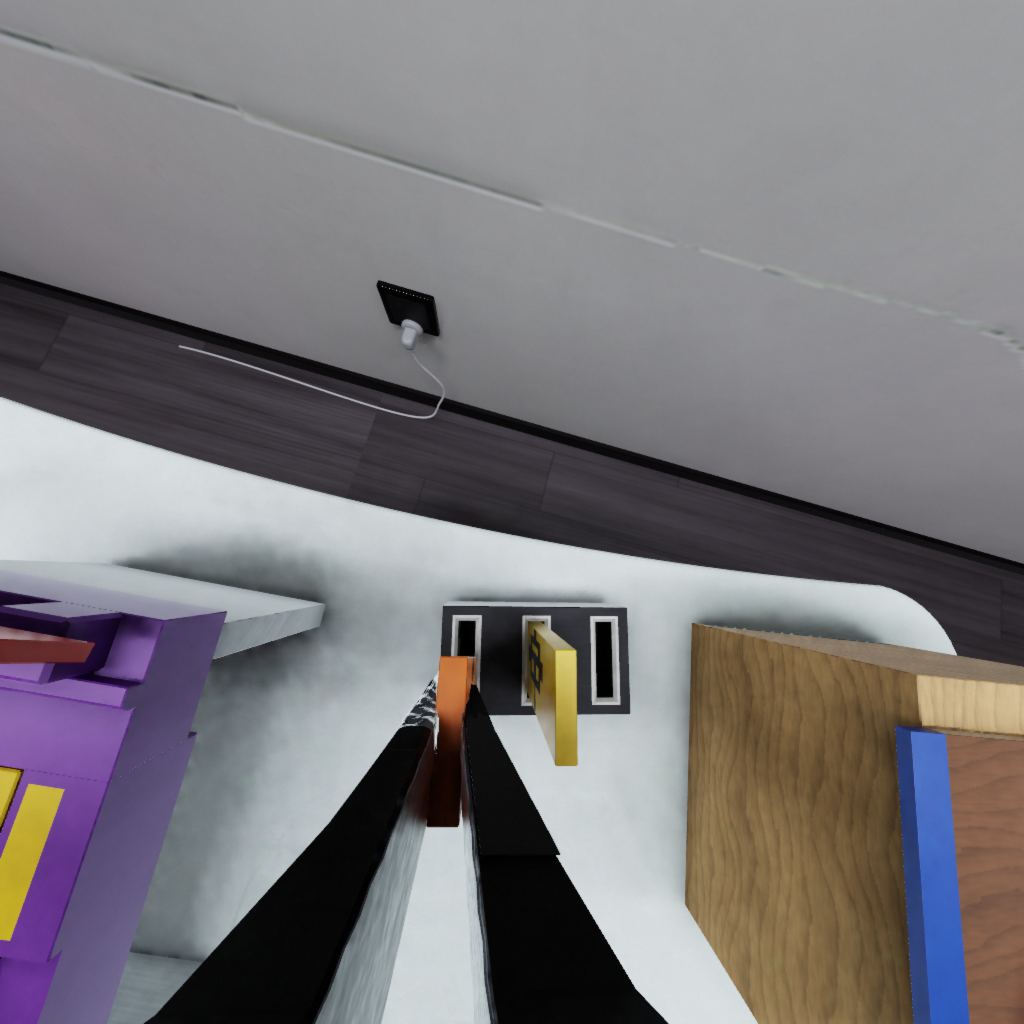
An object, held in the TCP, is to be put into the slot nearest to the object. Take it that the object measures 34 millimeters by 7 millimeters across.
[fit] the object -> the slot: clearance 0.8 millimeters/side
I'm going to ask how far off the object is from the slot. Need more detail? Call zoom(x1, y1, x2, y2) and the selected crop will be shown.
zoom(260, 550, 720, 1010)
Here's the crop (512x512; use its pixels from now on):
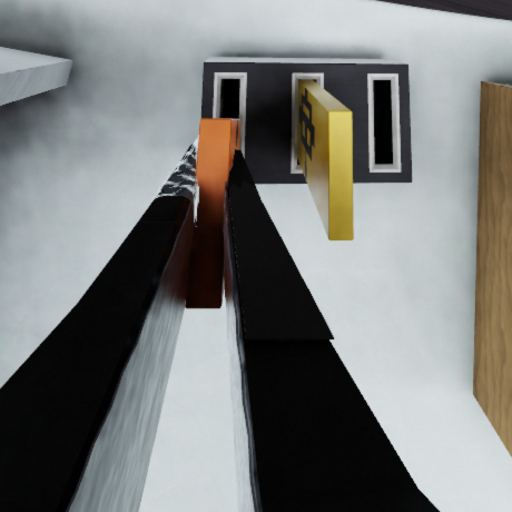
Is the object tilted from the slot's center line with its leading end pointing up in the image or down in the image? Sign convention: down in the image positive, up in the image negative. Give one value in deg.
12
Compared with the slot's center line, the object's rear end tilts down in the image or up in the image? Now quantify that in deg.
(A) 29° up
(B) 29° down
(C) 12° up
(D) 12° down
C
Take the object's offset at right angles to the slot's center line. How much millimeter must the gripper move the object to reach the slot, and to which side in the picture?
1.0 mm to the left
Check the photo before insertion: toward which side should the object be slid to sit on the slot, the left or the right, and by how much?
The left, 1.0 mm
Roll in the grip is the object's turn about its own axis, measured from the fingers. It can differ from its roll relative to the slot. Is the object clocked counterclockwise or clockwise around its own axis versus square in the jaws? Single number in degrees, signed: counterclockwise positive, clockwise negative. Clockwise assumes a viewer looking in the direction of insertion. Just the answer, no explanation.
-1
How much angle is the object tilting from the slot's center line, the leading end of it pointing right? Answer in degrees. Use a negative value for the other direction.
0
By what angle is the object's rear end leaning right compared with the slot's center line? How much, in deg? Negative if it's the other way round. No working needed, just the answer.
0
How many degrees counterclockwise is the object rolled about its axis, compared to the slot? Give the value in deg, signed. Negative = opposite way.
-1
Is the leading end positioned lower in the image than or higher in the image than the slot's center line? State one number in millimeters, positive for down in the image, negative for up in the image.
14.8
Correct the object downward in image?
No
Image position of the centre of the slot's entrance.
(229, 122)
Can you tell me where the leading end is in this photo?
(230, 163)
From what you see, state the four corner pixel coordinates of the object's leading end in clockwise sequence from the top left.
(224, 118), (240, 118), (236, 211), (218, 211)
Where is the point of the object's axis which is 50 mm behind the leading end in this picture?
(222, 179)
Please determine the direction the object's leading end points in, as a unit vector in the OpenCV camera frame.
[-0.07, 0.36, 0.93]
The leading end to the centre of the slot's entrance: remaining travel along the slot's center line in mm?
Hard to tell when looking along the axis: roughly 0 to 9 mm. A look from the side would settle it.
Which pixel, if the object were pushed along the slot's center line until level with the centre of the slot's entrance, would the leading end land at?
(230, 158)
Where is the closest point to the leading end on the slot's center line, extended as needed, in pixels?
(228, 125)
